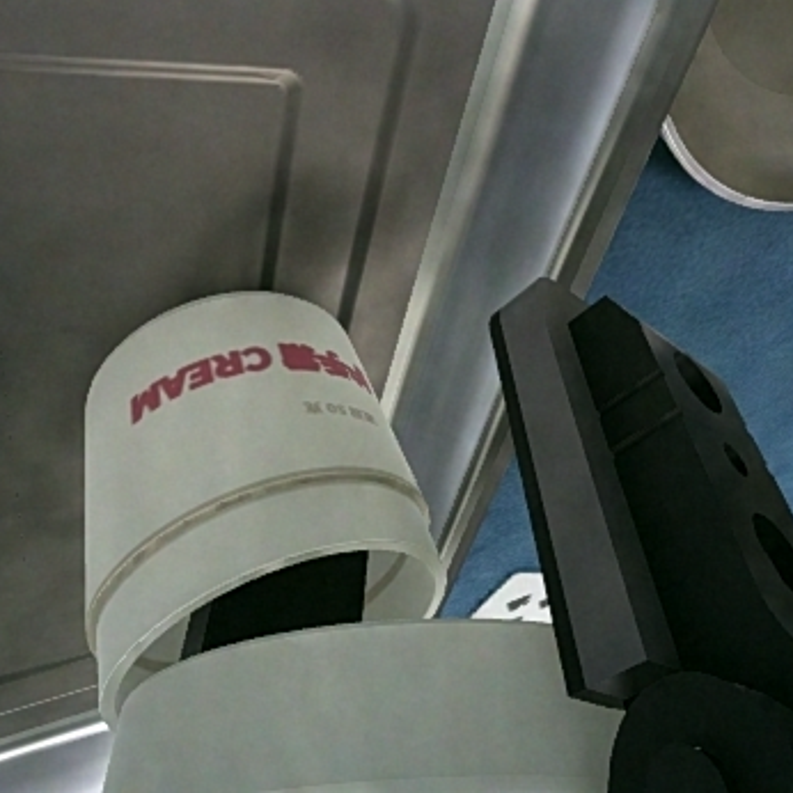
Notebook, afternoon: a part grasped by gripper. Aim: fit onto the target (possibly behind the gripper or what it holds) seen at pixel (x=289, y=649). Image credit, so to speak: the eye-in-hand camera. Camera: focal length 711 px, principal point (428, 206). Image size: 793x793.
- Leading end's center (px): (415, 717)
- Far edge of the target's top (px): (311, 709)
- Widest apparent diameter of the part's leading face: 575 px
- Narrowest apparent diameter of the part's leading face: 158 px
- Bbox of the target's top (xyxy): [98, 541, 448, 746]
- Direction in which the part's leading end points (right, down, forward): [-0.04, -0.67, 0.74]
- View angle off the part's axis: 78 degrees
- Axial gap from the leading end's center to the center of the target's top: 20 mm
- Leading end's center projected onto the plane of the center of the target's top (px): (352, 530)
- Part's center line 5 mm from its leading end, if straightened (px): (436, 777)
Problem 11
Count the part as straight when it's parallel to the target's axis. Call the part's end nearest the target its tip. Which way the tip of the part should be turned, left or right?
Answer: It should be turned to the left.
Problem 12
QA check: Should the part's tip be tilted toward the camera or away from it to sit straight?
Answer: The tip should be tilted 4° away from the camera.
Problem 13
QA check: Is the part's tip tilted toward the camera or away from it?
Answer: The tip is tilted 4° toward the camera.
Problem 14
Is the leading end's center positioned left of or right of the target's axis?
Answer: Right
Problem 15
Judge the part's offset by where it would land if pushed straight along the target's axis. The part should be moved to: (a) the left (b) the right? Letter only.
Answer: a
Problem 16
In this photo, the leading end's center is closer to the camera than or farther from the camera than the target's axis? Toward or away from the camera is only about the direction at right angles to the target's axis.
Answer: Closer
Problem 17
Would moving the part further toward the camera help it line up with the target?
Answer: No
